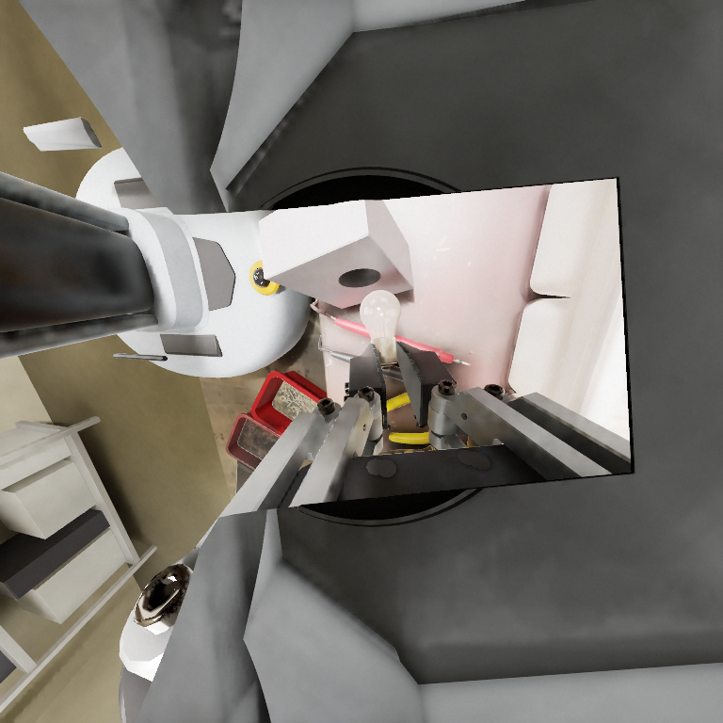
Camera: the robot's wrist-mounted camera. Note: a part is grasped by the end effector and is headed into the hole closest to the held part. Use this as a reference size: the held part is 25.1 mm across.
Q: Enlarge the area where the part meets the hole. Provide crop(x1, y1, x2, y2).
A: crop(310, 220, 490, 400)
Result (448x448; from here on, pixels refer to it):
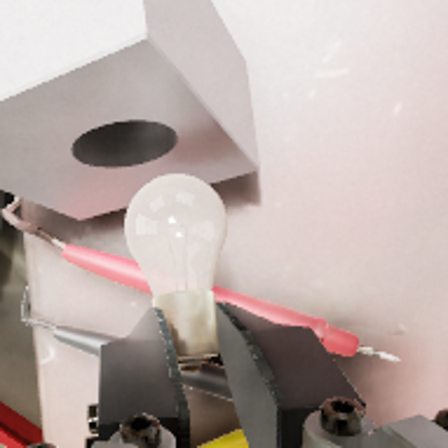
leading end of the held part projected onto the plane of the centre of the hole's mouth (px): [166, 147]
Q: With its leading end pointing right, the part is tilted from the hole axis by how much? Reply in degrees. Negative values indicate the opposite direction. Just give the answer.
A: +0.8
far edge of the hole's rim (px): [128, 166]
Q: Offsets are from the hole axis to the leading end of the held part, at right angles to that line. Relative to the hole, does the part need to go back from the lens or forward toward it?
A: Forward toward the lens, 4.5 mm.
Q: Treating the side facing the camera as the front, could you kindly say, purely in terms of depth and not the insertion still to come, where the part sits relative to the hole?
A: Behind it
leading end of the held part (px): [170, 177]
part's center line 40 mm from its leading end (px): [187, 338]
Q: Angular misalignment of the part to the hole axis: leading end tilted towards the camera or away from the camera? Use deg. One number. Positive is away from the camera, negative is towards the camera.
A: -0.4
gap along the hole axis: 7.6 mm
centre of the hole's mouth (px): [124, 146]
